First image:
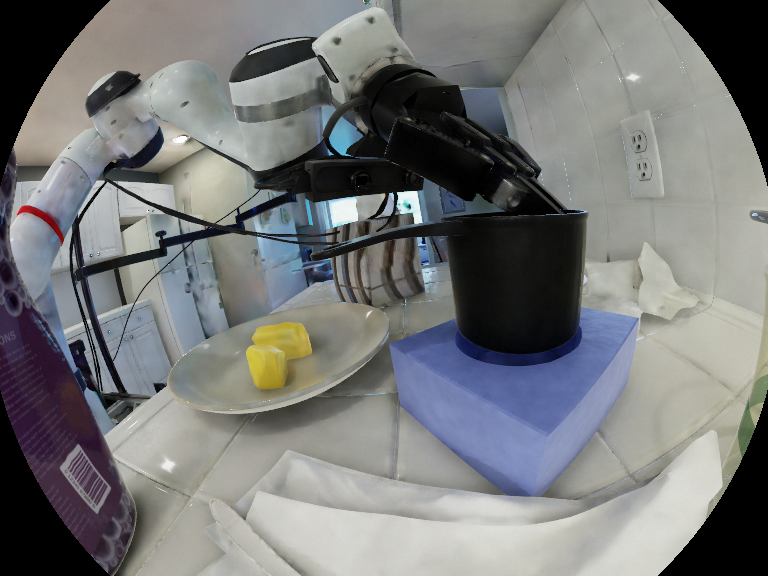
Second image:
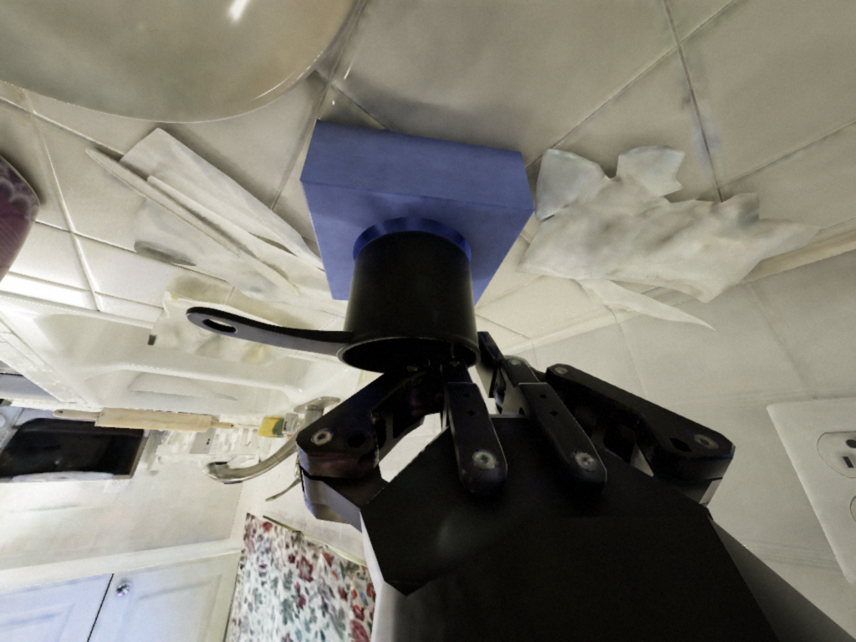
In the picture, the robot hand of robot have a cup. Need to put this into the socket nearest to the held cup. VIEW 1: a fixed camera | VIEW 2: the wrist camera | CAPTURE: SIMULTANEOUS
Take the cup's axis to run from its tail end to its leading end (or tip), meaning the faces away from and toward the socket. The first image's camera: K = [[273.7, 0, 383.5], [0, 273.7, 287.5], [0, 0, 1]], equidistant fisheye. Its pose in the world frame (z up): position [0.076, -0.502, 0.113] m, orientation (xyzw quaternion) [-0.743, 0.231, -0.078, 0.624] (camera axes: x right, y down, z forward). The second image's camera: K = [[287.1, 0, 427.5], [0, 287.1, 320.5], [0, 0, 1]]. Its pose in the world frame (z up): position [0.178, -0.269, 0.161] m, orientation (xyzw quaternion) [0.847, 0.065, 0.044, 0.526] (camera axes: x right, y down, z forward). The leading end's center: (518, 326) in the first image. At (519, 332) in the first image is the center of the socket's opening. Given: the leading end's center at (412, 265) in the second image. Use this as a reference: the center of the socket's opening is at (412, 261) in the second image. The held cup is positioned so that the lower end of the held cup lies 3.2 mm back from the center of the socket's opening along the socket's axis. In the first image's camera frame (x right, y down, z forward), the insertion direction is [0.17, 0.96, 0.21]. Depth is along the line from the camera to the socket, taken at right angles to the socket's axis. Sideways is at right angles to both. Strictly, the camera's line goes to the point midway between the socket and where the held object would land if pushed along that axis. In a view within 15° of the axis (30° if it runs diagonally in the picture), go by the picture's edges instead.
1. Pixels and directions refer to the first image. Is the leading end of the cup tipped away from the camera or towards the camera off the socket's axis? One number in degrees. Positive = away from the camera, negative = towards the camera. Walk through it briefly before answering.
If it were straight, the cup would be seen about 67° from end-on
It's seen about 66° from end-on
Its tail end leans 67 - 66 = 1° towards the camera, so its leading end points away from the camera
Answer: 1

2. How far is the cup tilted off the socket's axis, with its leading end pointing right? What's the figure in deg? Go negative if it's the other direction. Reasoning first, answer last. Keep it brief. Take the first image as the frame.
Leading end at (518, 326)
50 mm back along its center line: (516, 235)
If it were straight, that would be at (512, 235)
The difference has a component of 4.4 px right
At about 1.88 px/mm, that's 4.4 / 1.88 = 2.3 mm
Its tail end leans asin(2.3 / 50) = 3° that way, so its leading end points left
Answer: -3

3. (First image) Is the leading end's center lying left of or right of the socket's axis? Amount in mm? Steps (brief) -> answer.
Leading end at (518, 326), socket at (519, 332)
Gap along the axis ≈ 3.2 mm
Pushed straight in, it lands at (518, 331)
Its miss has a component of 1.1 px left
Scale that way ≈ 1.72 px/mm
Offset = 1.1 / 1.72 = 0.6 mm
Answer: 0.6 mm left
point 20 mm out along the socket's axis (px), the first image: (518, 298)
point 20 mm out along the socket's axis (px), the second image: (412, 288)
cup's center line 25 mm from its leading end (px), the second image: (412, 300)
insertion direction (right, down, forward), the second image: [-0.01, -0.90, 0.44]
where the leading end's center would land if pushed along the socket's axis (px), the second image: (412, 261)
